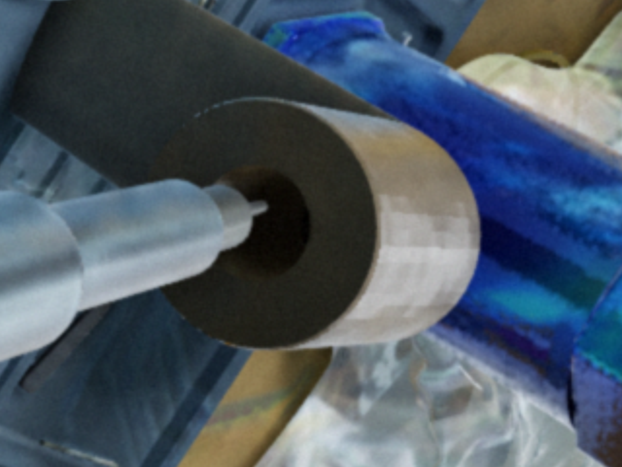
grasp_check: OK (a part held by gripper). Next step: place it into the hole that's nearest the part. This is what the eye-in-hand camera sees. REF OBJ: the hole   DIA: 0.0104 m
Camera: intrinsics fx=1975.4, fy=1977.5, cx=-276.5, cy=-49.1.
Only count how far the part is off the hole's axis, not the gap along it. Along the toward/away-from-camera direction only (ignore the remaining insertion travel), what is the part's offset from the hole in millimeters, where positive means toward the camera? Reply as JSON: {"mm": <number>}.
{"mm": 3.7}
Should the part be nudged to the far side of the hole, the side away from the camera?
Yes
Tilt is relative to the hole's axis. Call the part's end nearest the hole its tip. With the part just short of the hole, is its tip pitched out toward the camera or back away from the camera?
Back away from the camera
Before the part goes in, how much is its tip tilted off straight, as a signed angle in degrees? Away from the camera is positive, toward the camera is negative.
+2°
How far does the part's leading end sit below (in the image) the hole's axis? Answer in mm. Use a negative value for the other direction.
-1.5
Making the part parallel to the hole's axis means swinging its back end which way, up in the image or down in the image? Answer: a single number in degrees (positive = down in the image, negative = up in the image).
-7
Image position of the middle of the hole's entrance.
[254, 222]
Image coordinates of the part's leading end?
[262, 206]
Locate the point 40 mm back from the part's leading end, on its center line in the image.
[54, 259]
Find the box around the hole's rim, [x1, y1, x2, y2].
[200, 165, 310, 280]
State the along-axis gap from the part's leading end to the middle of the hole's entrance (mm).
7.2 mm
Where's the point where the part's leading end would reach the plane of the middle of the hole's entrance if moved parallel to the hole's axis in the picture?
[294, 208]
